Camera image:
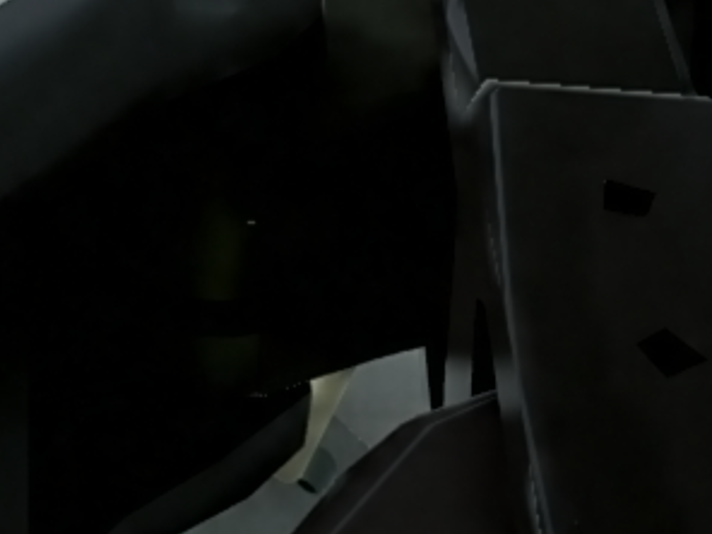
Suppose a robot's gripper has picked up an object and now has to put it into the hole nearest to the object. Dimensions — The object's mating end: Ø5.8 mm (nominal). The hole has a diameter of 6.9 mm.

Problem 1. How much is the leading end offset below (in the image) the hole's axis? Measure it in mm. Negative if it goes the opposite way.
0
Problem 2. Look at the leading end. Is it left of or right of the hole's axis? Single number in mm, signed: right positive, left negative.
-5
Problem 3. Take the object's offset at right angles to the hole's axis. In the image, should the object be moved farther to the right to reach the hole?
Yes
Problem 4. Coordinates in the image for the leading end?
(286, 464)
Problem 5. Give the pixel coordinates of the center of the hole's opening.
(315, 469)
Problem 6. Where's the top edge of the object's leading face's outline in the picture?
(285, 444)
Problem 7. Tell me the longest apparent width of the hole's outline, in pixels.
49 px
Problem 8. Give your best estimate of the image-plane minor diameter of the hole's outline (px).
43 px
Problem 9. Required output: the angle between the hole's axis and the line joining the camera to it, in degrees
12°
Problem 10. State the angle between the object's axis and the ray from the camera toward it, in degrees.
12°
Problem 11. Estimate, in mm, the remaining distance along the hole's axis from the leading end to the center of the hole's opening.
Can't tell exactly from nearly end-on: about 0 to 17 mm. A side view would settle it.
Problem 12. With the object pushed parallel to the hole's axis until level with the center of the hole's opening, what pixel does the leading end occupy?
(282, 472)
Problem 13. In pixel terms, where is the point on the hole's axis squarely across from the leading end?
(319, 461)
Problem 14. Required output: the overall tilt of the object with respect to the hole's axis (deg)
0°
